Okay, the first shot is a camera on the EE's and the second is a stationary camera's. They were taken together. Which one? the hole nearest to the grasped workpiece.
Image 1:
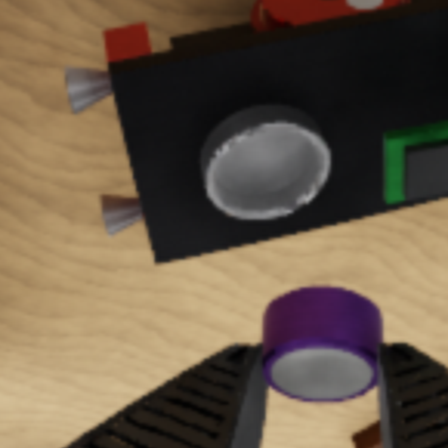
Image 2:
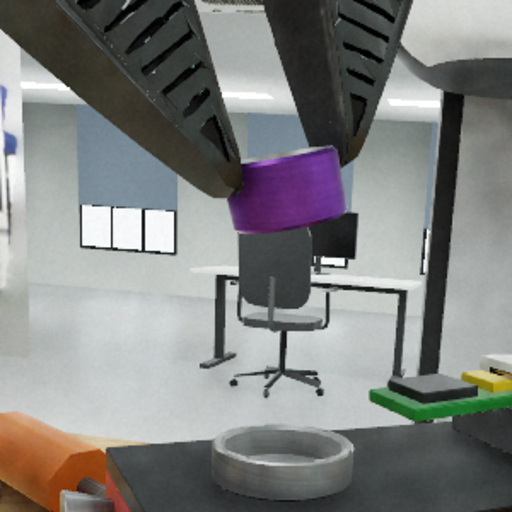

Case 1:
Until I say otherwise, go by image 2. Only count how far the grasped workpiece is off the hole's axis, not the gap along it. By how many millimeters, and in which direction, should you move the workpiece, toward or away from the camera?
1.9 mm toward the camera
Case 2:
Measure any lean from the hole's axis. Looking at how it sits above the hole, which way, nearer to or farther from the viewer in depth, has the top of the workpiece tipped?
Toward the viewer
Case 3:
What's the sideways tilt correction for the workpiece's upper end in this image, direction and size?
Right, 14°
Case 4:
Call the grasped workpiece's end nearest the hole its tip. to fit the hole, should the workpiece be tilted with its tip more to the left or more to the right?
left
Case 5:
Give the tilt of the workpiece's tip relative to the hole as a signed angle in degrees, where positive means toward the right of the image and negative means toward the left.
+14°
